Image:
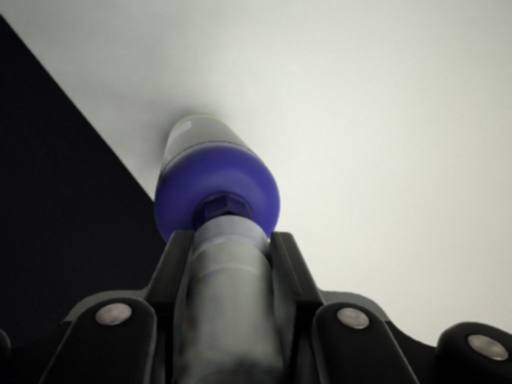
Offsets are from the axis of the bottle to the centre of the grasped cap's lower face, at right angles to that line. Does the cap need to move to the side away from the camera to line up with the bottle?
No
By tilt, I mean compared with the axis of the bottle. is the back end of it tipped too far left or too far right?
left
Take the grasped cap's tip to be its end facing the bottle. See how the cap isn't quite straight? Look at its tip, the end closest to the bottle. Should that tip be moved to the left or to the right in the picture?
Left
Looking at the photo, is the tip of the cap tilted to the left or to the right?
To the right.
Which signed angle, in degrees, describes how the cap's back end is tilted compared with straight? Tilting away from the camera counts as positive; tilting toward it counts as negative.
-3°
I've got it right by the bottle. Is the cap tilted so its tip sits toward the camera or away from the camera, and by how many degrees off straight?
Tip away from the camera, 3°
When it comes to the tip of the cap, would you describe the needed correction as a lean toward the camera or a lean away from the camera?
Toward
